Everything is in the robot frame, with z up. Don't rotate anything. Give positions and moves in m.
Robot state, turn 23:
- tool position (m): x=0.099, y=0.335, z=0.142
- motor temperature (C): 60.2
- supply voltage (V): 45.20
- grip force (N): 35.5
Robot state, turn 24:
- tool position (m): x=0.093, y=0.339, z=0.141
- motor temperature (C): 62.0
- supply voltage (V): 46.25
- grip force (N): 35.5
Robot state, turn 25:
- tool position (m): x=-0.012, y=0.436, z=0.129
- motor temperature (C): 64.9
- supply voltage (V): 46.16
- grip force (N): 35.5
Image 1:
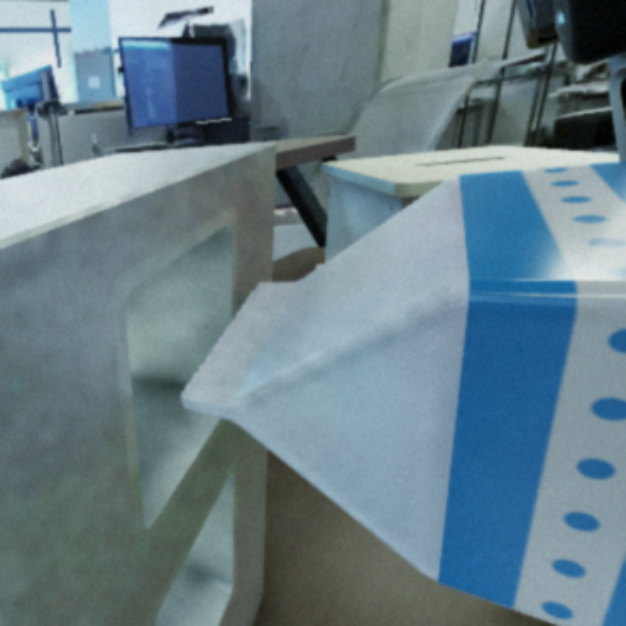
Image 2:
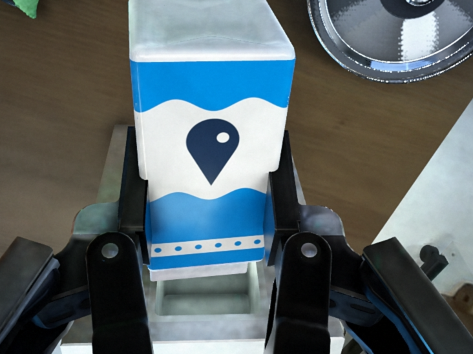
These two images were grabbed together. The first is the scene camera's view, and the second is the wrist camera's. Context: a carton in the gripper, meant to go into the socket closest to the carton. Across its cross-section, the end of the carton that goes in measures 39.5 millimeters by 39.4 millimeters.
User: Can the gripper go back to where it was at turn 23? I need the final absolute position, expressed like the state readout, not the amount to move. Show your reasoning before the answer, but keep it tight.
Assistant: Now at x=-0.012, y=0.436, z=0.129
Move by x=0.111, y=-0.101, z=0.013
x: -0.012 + 0.111 = 0.099
y: 0.436 - 0.101 = 0.335
z: 0.129 + 0.013 = 0.142
Answer: x=0.099, y=0.335, z=0.142

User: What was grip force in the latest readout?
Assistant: 35.5 N
